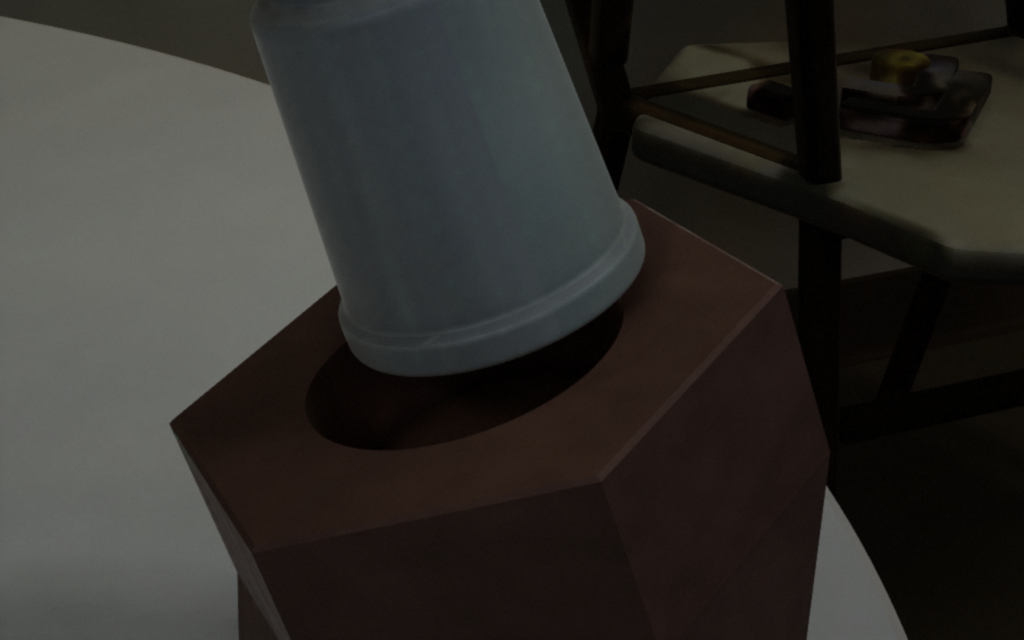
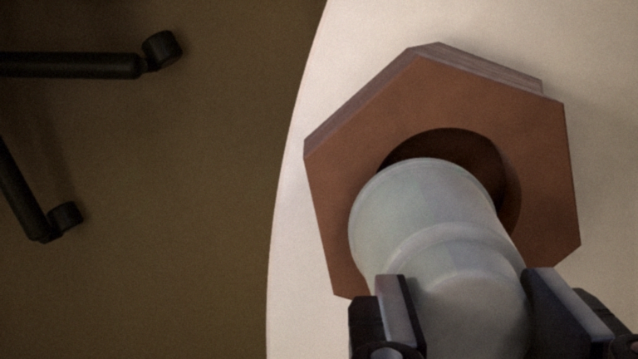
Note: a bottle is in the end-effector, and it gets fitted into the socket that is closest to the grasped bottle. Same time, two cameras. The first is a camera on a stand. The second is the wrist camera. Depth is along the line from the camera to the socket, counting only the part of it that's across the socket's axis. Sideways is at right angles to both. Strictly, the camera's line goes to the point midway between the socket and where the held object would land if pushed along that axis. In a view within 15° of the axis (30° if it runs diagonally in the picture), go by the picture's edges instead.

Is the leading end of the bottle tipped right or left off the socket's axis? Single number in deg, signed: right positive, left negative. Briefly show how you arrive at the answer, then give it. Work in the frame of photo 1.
Leading end at [496, 293]
30 mm back along its center line: [430, 112]
If it were straight, that would be at [431, 111]
The difference has a component of 1.7 px left
At about 7.08 px/mm, that's 1.7 / 7.08 = 0.2 mm
Its tail end leans asin(0.2 / 30) = 0° that way
=> 0
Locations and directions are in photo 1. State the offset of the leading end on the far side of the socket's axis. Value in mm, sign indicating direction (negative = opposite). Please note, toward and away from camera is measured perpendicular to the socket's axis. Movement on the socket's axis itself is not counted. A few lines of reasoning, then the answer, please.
Photo 1: leading end at [496, 293], socket at [462, 354]
Photo 2: leading end at [421, 228], socket at [445, 202]
Let g be the gap along the axis, d the offset away from photo 1's camera, and s the offset to the right in photo 1
s ≈ 7.7 mm
In photo 1 it looks 6.7 mm out along the axis: 0.9 g + 0.44 d - 0.01 s = 6.7
In photo 2 it looks 3.0 mm out along the axis: 0.34 g + 0.78 d - 0.53 s = 3.0
Solving: g = 3.9 mm, d = 7.4 mm
=> 7.4
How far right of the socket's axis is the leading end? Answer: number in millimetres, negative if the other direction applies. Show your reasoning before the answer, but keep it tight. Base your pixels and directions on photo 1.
Leading end at [496, 293], socket at [462, 354]
Gap along the axis ≈ 3.9 mm
Pushed straight in, it lands at [504, 315]
Its miss has a component of 52.4 px right
Scale that way ≈ 6.8 px/mm
Offset = 52.4 / 6.8 = 7.7 mm
=> 7.7
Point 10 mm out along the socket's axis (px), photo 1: [440, 295]
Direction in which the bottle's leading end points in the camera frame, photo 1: [0.31, 0.85, 0.43]
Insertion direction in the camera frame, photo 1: [0.30, 0.85, 0.43]
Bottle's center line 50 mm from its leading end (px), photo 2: [452, 293]
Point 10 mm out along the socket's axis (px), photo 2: [450, 212]
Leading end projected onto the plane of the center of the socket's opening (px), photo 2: [419, 224]
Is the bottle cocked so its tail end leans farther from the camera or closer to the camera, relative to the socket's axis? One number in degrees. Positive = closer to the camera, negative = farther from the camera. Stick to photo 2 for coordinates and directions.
0
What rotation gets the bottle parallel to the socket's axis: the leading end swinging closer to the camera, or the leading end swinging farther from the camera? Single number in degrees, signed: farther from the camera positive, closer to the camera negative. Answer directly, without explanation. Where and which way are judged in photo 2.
0
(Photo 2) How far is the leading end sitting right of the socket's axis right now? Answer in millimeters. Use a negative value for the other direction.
-10.4
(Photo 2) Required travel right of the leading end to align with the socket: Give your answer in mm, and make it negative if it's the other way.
10.4
